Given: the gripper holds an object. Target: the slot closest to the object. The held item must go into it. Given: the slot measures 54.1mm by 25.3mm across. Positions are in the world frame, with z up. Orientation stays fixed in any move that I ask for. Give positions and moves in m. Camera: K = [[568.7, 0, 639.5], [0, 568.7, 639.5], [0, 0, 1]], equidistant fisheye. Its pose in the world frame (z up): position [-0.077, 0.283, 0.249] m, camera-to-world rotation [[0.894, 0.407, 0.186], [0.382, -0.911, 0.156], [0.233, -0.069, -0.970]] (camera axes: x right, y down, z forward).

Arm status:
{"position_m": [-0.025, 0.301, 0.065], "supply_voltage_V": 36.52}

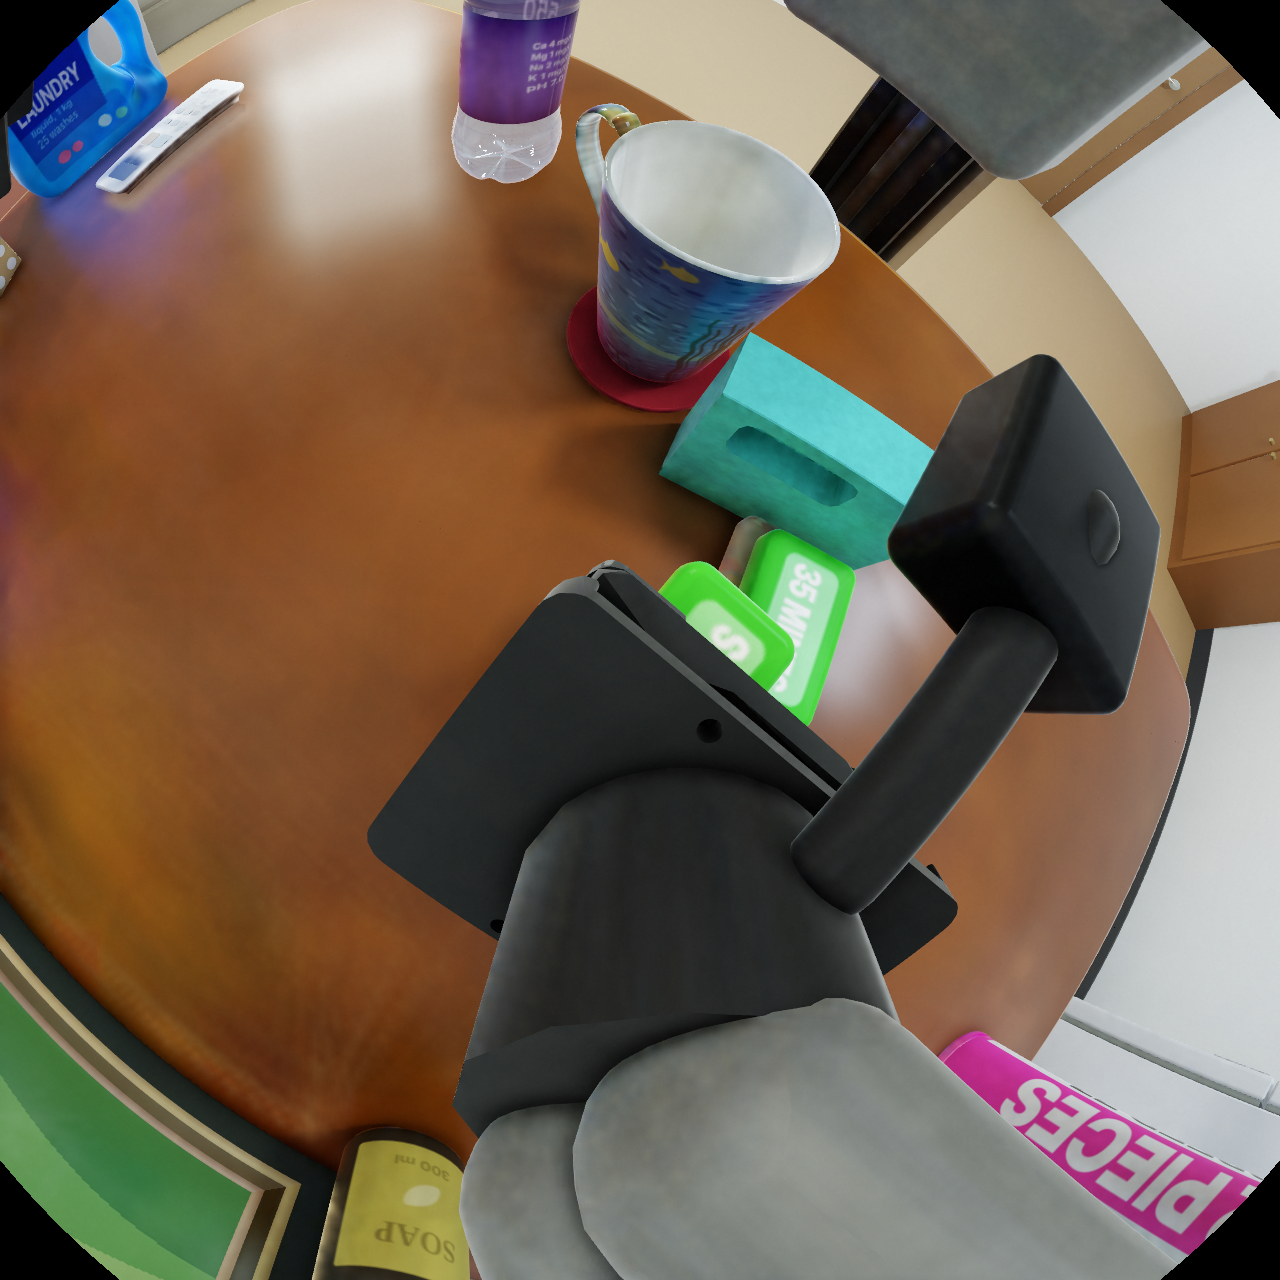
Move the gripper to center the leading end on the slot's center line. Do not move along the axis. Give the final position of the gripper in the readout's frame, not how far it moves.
[-0.022, 0.301, 0.054]
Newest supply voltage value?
36.52 V
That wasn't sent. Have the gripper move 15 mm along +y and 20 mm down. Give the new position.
[-0.025, 0.316, 0.045]
